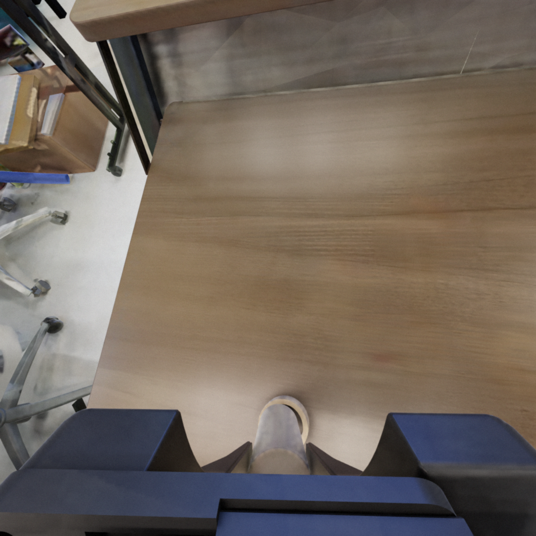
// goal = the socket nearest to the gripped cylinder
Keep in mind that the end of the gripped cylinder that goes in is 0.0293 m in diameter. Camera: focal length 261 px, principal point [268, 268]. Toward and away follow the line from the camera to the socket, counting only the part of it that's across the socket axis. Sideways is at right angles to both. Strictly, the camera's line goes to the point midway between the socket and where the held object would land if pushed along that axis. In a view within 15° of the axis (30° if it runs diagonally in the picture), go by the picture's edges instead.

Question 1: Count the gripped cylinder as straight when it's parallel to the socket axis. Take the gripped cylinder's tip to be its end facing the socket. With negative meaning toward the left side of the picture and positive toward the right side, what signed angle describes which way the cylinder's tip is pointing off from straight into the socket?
-9°
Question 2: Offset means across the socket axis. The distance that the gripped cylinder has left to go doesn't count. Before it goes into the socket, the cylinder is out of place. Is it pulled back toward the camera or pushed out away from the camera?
Pulled back
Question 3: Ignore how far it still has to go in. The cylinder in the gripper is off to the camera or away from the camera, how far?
To the camera, 3 mm.
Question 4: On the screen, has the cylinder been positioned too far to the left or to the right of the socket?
It has been positioned too far to the left.
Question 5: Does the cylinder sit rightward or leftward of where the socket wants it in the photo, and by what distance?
Leftward, 3 mm
